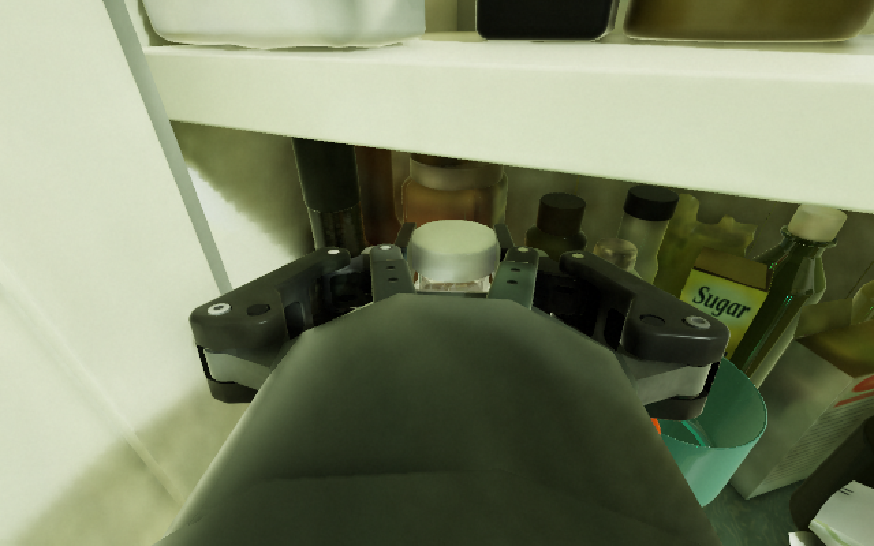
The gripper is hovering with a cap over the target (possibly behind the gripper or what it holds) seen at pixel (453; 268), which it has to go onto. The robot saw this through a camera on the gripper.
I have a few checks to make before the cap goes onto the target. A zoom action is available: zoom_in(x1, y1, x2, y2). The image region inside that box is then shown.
zoom_in(360, 200, 510, 350)
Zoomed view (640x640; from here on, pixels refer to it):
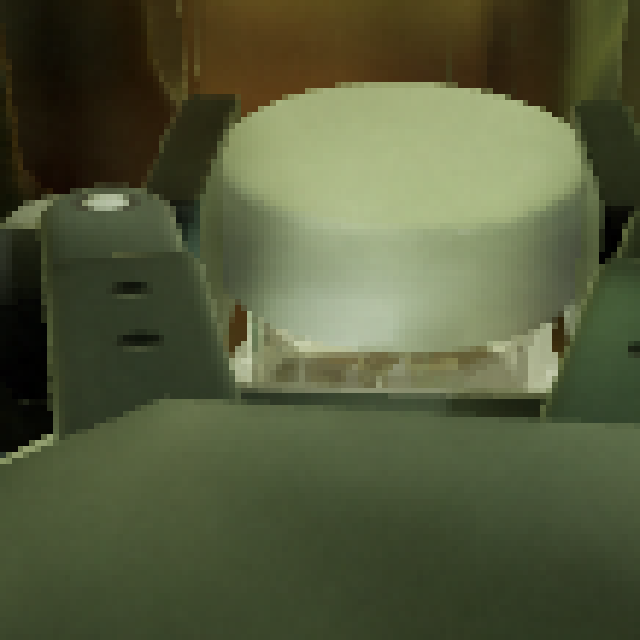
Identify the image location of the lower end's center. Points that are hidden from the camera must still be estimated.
(401, 262)
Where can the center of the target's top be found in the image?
(398, 292)
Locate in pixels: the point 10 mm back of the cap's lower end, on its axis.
(403, 179)
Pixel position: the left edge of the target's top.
(243, 288)
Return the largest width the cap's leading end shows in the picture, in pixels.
366
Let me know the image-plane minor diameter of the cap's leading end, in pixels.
168
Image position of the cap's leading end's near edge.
(399, 354)
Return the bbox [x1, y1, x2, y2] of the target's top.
[245, 215, 552, 381]
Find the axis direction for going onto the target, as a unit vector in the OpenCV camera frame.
[0.00, 0.84, 0.55]
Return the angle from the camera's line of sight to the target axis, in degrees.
57
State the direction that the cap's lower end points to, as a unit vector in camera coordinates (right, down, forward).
[0.00, 0.88, 0.48]
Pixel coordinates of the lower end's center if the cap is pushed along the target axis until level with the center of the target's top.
(400, 293)
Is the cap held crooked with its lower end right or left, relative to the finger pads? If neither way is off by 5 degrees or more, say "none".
none
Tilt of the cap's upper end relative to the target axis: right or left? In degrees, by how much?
0 degrees
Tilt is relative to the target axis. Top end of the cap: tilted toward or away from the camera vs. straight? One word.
away
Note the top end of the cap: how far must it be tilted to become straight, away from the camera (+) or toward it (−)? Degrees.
-5°
